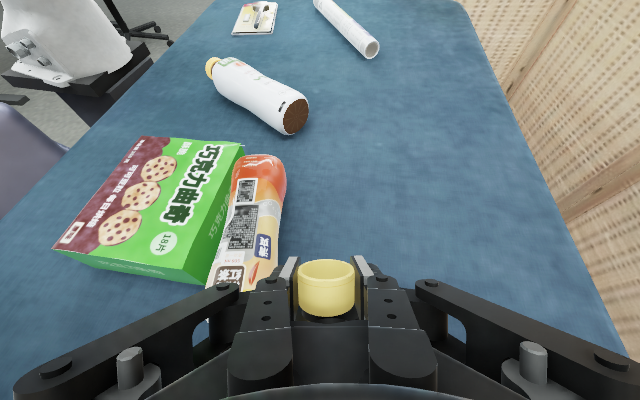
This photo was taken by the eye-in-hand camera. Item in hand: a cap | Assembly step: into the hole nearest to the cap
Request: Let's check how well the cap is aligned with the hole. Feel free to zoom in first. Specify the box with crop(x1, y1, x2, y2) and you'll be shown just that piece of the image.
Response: crop(270, 240, 400, 370)
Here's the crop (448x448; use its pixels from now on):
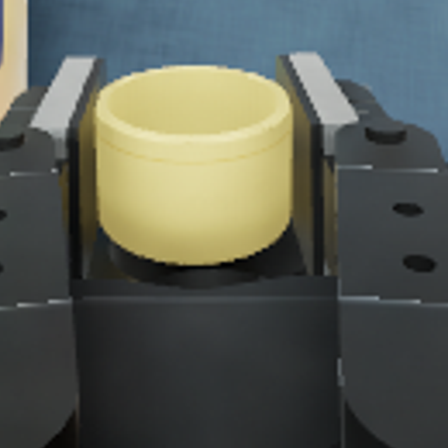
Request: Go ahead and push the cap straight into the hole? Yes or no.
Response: No. Swing the cap's back end 6° farther from the camera, pivoting on its leading end. Shift the cap 2.3 mm right and 1.6 mm closer to the camera. Then guide it straight in.
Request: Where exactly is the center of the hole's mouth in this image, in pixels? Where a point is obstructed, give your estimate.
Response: (209, 244)
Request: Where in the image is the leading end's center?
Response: (194, 213)
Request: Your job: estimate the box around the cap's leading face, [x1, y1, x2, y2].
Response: [98, 169, 290, 269]
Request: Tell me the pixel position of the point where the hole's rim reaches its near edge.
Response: (212, 294)
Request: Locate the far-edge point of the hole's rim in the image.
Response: (208, 204)
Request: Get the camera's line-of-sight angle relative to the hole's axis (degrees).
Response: 66°
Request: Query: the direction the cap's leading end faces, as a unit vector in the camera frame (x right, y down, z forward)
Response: [0.02, 0.99, 0.10]
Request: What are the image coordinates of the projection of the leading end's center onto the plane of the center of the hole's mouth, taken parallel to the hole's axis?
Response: (195, 240)
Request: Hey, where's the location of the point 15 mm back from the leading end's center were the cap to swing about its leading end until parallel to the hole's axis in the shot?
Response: (192, 118)
